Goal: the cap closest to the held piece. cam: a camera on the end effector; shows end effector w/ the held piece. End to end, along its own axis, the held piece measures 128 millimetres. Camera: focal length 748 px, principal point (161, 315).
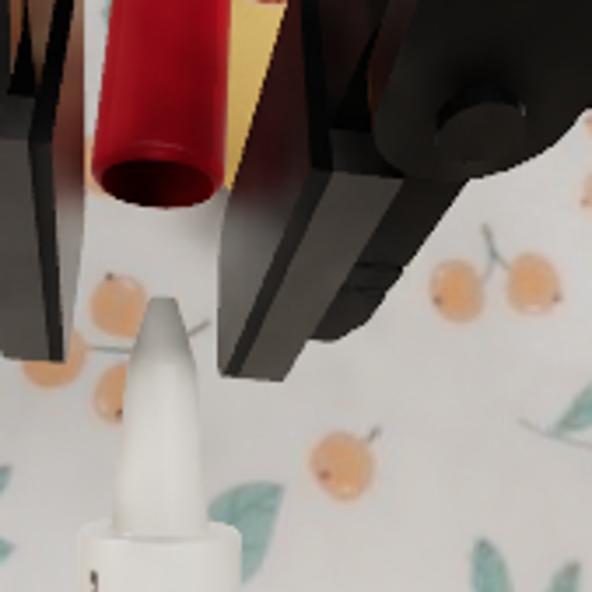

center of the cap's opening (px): (157, 185)
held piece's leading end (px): (163, 297)
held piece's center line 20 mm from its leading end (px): (160, 473)
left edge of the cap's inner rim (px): (99, 181)
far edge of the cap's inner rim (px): (155, 208)
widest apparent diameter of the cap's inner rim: 114 px
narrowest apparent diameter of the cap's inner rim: 48 px
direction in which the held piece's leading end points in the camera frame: [0.02, -0.99, 0.12]
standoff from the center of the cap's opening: 14 mm
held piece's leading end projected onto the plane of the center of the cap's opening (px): (171, 187)
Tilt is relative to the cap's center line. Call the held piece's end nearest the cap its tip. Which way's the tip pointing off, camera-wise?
Toward the camera.
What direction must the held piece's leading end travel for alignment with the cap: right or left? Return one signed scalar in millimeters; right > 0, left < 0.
-2
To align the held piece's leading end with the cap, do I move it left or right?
left
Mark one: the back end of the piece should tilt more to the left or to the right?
left
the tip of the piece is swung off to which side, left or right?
left
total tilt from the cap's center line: 9°
